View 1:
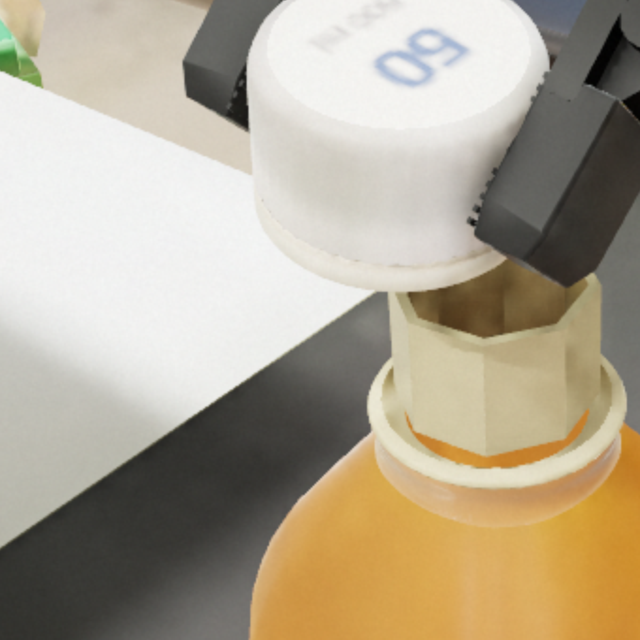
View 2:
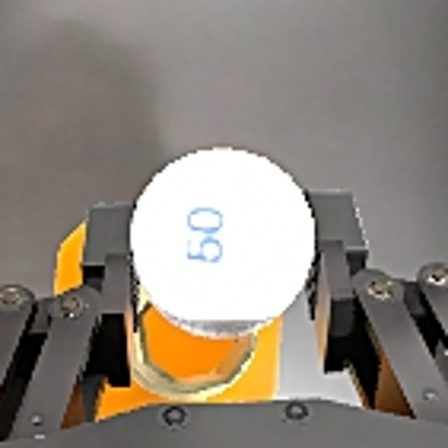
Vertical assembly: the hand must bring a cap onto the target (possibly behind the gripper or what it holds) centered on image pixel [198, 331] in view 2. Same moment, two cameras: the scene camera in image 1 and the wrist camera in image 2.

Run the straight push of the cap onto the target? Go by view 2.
No. Swing the cap's tail end 9° right and 6° toward the bottom of the picture, pivoting on its leading end. Move the cap 15.2 mm toward the bottom of the picture. Then guide it straight on.
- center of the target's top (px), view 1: x=492, y=280
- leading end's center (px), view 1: x=398, y=191
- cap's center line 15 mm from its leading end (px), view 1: x=398, y=87
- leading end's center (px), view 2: x=221, y=254
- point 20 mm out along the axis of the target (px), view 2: x=213, y=333
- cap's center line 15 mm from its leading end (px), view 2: x=222, y=241
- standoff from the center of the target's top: 20.4 mm
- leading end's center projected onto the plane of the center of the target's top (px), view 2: x=205, y=259
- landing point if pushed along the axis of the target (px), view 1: x=406, y=337
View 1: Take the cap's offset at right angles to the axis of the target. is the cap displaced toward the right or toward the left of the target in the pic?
toward the left
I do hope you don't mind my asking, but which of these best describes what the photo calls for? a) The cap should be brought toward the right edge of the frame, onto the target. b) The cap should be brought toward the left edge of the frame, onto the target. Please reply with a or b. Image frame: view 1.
a
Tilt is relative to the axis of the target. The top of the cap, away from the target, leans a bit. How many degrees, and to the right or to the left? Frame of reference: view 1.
3° to the right
